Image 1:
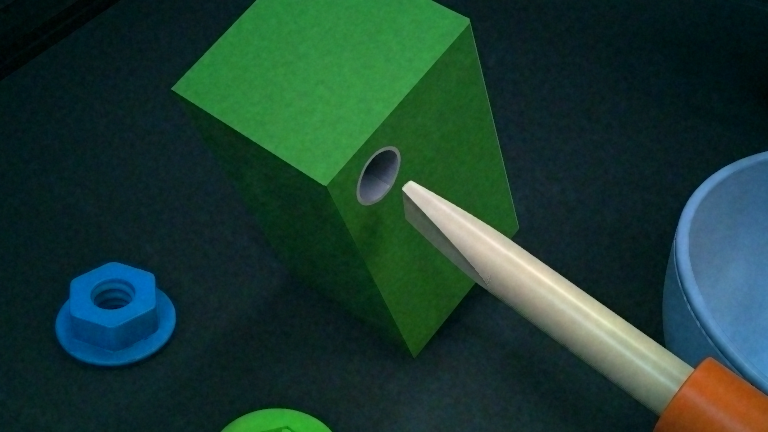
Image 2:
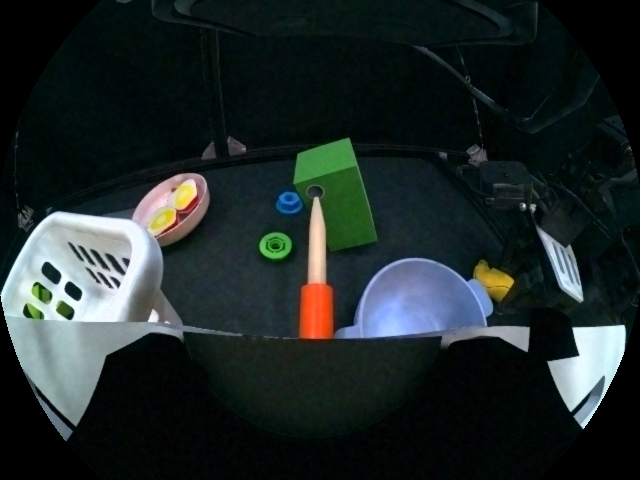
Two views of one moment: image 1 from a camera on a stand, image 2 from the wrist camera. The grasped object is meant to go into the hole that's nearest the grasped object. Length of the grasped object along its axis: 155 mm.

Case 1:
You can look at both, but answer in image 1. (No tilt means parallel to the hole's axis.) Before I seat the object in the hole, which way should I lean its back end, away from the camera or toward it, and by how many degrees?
Toward the camera, by 3.7 degrees.
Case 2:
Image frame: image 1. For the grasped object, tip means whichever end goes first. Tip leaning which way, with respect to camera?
Toward the camera.
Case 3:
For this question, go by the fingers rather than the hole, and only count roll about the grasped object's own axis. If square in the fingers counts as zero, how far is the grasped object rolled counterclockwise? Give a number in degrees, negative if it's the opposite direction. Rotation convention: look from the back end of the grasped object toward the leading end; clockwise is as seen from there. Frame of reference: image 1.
+14.1
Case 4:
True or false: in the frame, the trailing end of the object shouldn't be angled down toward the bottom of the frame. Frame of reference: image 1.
True
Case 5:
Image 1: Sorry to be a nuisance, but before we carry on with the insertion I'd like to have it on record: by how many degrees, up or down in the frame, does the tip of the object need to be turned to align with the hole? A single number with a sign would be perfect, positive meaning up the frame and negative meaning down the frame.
-4.0°
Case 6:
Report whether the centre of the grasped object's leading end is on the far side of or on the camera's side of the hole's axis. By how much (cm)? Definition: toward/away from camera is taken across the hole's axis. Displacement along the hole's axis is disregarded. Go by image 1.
Far side, 0.50 cm
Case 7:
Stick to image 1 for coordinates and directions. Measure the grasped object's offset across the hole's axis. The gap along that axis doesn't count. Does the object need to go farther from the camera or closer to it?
Closer to the camera, by 5.0 mm.
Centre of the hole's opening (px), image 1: (378, 176)
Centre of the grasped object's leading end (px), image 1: (406, 199)
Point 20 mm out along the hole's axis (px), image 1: (445, 216)
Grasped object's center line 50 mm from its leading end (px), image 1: (579, 322)
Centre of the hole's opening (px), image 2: (315, 192)
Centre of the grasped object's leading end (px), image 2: (318, 201)
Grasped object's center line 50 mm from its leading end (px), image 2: (317, 254)
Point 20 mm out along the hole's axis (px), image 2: (315, 208)
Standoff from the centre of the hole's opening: 0.68 cm
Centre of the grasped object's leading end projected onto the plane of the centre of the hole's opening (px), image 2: (318, 196)
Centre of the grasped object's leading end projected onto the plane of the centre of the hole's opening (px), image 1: (385, 185)
